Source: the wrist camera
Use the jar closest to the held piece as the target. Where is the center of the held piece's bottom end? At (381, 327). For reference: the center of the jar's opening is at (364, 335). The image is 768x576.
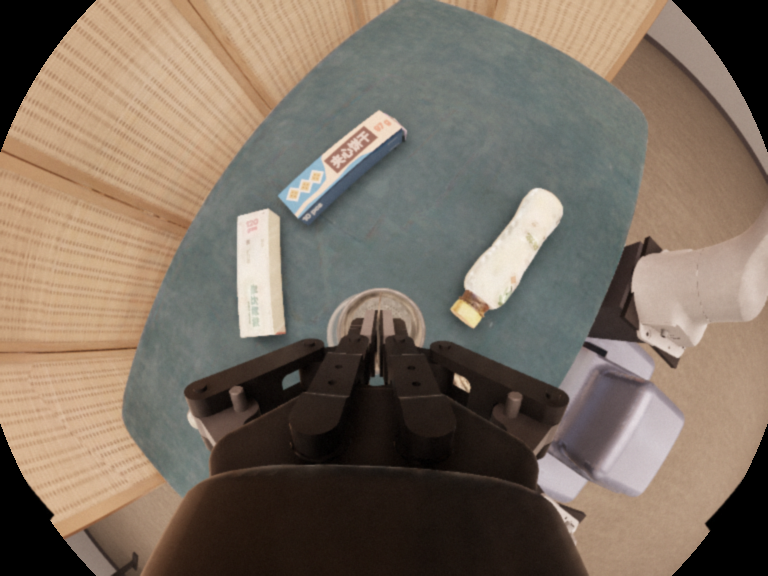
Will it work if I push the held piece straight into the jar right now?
No. Tilt the held piece's tail end 6.2° left and 9.3° up in the image, pivoting on its leading end. Move the held piece 15.5 mm left and 7.6 mm down in the image. Then push it straight in.

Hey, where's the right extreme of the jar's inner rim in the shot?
(400, 336)

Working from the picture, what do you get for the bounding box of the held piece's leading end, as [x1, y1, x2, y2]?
[347, 293, 415, 359]

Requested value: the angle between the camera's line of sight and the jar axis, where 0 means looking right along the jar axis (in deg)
10.8

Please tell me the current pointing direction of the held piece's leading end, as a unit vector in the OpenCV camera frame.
[-0.01, -0.07, 1.00]

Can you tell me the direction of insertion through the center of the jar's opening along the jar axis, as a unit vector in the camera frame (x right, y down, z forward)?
[0.10, 0.09, 0.99]

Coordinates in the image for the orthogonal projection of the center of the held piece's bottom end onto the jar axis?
(357, 339)

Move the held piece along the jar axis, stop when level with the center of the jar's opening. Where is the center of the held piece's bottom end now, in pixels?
(385, 325)
